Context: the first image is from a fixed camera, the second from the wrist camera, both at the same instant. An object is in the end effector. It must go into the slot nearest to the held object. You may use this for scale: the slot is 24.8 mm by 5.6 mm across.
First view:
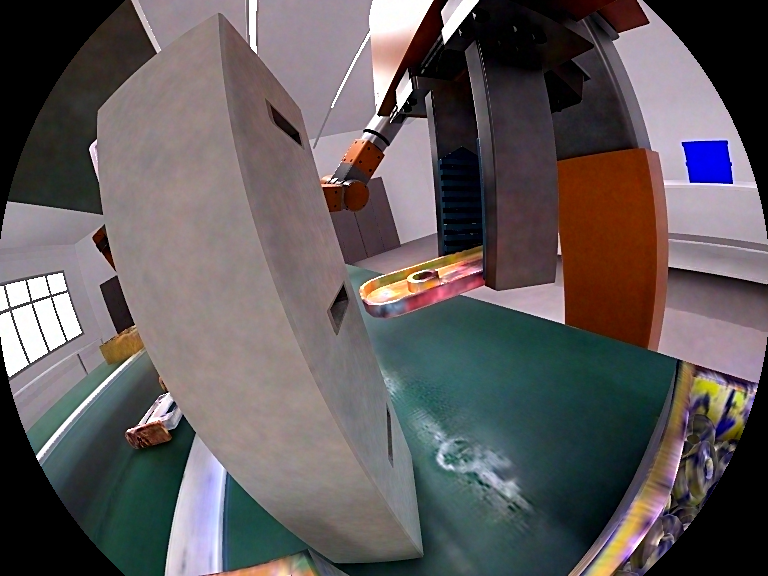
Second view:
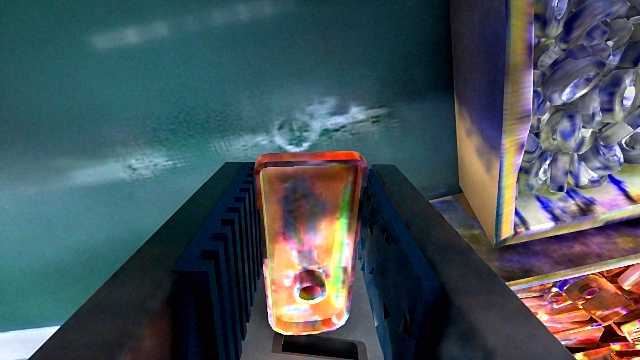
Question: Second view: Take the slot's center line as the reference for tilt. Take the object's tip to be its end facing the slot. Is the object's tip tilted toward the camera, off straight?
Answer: No.
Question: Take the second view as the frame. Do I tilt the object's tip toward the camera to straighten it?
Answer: Yes.
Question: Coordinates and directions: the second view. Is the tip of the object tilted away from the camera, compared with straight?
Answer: Yes
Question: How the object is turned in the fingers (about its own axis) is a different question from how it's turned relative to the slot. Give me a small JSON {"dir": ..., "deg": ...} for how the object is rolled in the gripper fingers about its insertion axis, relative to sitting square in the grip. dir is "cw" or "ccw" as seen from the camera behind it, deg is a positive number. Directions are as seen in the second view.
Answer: {"dir": "ccw", "deg": 5}
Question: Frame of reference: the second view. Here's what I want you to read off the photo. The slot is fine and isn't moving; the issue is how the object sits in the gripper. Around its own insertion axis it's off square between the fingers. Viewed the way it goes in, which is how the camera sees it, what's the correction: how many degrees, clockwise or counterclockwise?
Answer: 5 degrees clockwise
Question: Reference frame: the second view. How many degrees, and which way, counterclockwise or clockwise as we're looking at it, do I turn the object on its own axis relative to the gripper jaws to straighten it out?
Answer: 5 degrees clockwise
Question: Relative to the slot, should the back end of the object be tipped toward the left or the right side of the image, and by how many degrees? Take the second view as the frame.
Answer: Toward the right side, 9 degrees
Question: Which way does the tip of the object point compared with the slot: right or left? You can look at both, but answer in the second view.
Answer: Right
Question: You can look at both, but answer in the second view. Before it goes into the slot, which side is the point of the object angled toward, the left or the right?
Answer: It's angled toward the right.
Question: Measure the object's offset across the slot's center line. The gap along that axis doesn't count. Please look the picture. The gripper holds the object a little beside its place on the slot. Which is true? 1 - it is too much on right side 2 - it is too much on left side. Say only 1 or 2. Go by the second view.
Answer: 2
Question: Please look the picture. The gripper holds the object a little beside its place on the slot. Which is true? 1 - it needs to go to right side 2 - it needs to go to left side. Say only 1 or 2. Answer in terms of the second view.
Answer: 1
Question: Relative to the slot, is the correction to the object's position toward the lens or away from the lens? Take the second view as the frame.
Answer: Toward the lens
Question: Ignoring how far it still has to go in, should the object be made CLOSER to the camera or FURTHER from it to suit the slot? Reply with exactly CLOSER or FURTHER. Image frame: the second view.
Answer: CLOSER
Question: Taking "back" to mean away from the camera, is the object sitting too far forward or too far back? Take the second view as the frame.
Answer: too far back
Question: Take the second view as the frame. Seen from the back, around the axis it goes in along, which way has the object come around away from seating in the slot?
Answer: Counterclockwise
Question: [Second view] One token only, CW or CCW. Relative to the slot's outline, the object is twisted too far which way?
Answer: CCW
